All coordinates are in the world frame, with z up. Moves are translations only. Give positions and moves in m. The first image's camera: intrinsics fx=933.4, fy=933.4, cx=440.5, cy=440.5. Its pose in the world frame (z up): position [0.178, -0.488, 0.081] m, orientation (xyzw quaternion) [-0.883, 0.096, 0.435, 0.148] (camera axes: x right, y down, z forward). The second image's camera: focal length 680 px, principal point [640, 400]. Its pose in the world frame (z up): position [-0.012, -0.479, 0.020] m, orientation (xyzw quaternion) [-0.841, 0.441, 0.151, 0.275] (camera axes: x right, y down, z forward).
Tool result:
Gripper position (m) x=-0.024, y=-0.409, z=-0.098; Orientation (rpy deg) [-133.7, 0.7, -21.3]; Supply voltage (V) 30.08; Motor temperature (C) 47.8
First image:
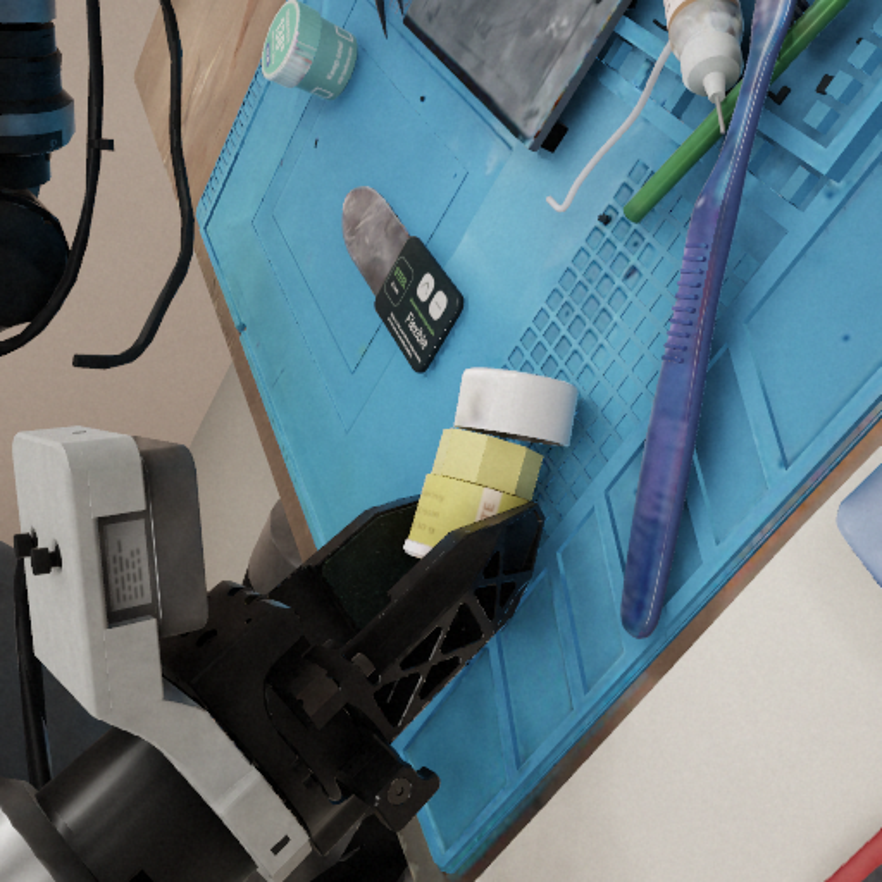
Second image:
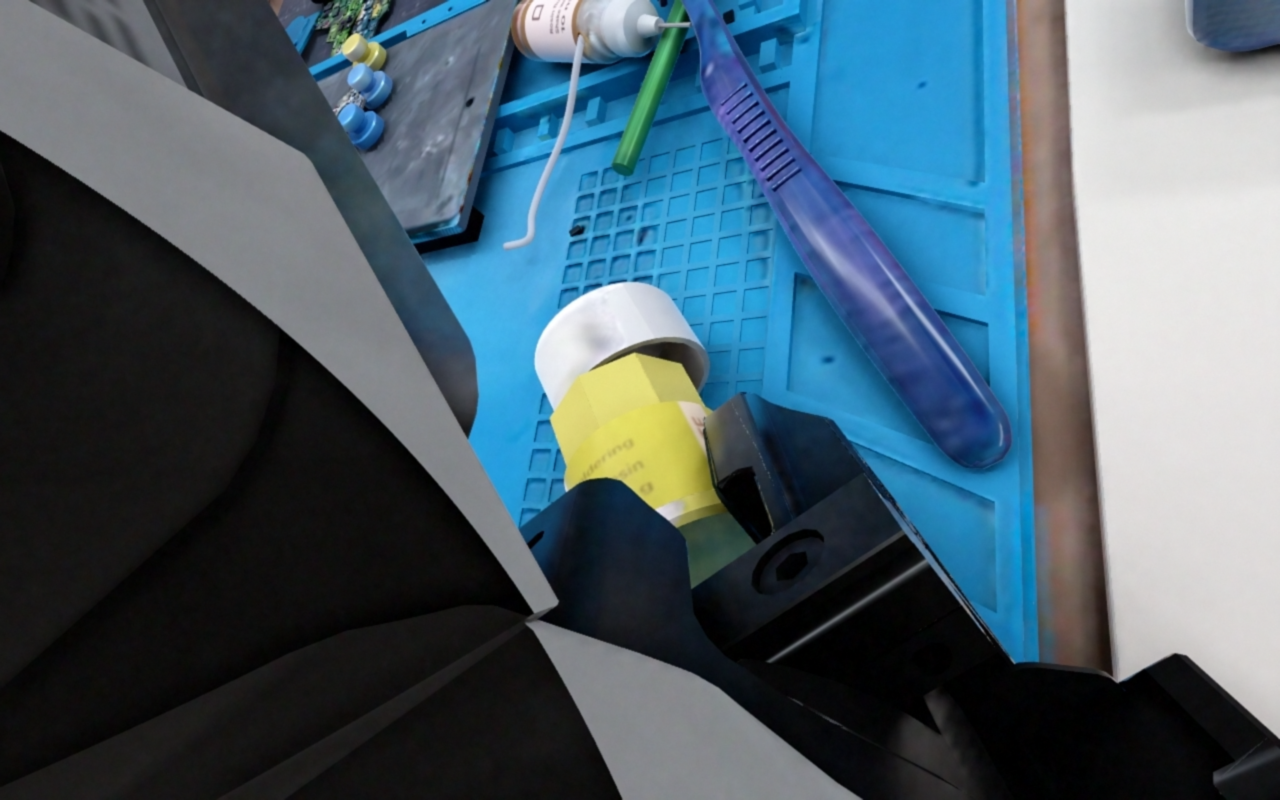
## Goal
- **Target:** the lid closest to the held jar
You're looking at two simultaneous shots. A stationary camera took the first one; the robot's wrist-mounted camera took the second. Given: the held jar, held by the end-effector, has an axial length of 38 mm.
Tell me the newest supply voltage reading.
30.08 V
